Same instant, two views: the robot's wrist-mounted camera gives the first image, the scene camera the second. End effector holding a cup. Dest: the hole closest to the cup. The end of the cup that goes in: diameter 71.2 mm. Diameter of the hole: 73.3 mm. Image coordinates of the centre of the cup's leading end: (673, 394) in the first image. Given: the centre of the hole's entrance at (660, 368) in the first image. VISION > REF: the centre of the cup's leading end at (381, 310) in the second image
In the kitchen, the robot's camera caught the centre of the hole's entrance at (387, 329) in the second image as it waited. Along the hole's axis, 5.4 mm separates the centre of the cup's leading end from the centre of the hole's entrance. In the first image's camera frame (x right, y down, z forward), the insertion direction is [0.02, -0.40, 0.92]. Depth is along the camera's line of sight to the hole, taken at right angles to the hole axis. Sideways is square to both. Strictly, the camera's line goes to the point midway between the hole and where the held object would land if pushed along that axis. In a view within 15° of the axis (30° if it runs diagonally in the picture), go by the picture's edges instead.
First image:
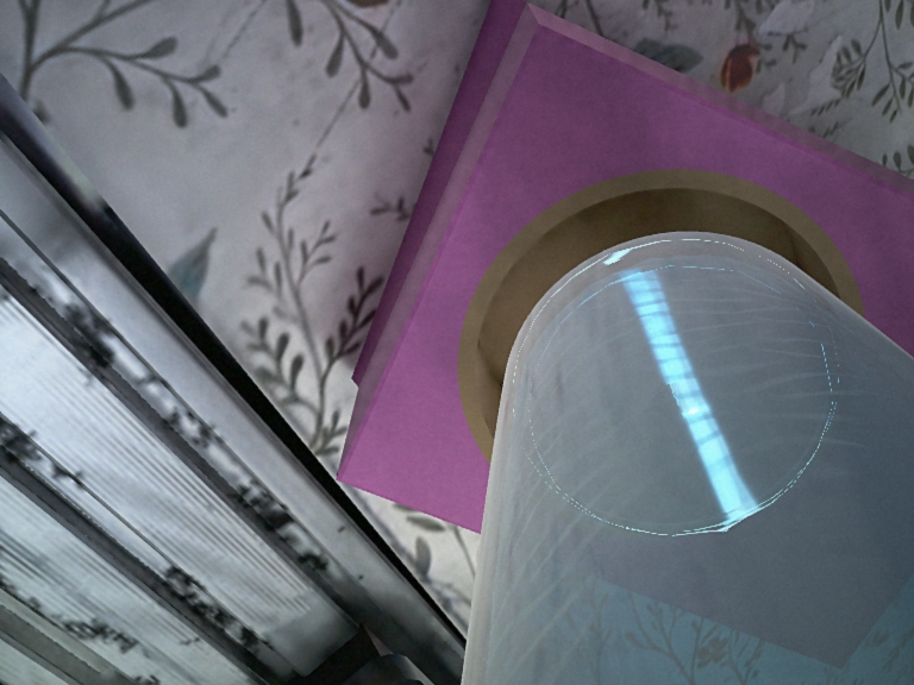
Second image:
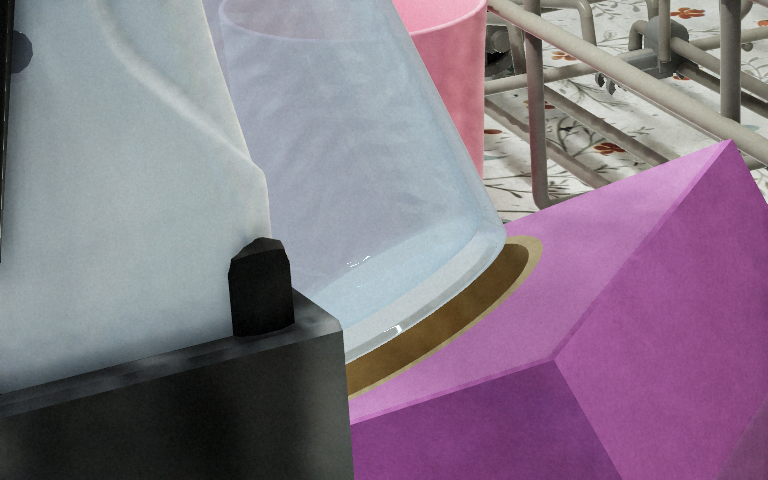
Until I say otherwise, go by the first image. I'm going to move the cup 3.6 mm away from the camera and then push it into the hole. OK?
No. That move goes the wrong way. Shift the cup 3.6 mm toward the camera. Then push it straight in.
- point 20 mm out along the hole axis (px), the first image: (678, 415)
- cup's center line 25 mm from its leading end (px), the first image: (698, 456)
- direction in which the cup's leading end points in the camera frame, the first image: [0.03, -0.38, 0.92]
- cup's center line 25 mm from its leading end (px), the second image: (324, 216)
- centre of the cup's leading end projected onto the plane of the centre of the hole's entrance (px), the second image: (393, 330)
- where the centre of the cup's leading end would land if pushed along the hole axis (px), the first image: (669, 382)
